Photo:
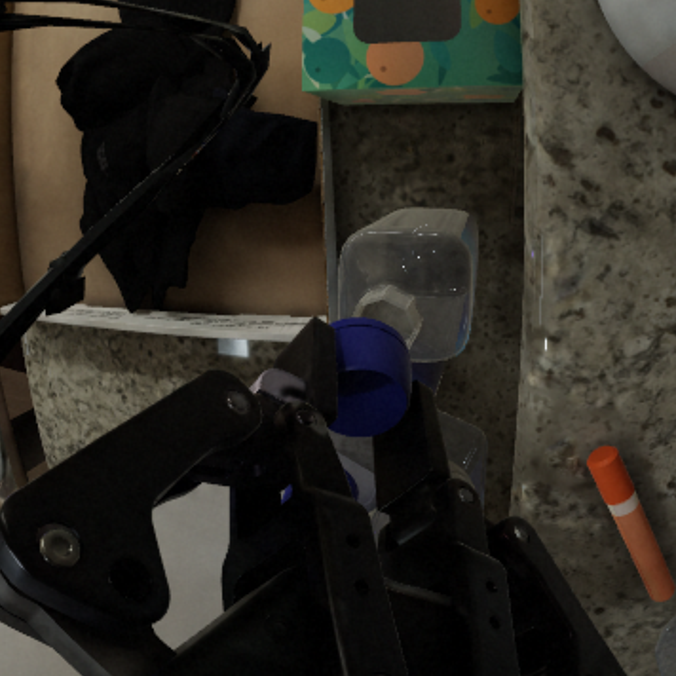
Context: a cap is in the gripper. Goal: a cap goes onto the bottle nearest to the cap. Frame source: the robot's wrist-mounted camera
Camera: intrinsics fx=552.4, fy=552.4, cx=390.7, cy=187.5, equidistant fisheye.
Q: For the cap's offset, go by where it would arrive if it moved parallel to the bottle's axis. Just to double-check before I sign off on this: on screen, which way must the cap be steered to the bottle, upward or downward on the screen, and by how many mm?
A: Downward, 2.1 mm
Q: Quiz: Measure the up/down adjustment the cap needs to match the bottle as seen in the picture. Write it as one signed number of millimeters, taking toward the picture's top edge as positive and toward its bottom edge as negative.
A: -2.1 mm
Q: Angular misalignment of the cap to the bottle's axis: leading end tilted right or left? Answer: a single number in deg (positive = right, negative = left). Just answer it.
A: -15.1
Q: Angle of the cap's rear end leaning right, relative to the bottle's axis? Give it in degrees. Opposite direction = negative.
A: 15.1
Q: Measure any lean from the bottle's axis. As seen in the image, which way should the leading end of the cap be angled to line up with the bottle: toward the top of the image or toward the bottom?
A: bottom
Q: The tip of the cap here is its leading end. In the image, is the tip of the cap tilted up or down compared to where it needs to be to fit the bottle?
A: up
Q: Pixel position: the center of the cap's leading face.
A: (357, 359)
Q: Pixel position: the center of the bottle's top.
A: (381, 330)
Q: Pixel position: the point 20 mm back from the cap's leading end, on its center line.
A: (360, 401)
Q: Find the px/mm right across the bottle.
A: 2.7
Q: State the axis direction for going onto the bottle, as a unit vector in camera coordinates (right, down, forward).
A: [0.18, -0.05, 0.98]
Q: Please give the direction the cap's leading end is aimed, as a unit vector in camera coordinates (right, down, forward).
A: [-0.09, -0.32, 0.94]
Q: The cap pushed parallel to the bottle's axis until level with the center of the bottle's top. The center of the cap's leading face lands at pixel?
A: (381, 324)
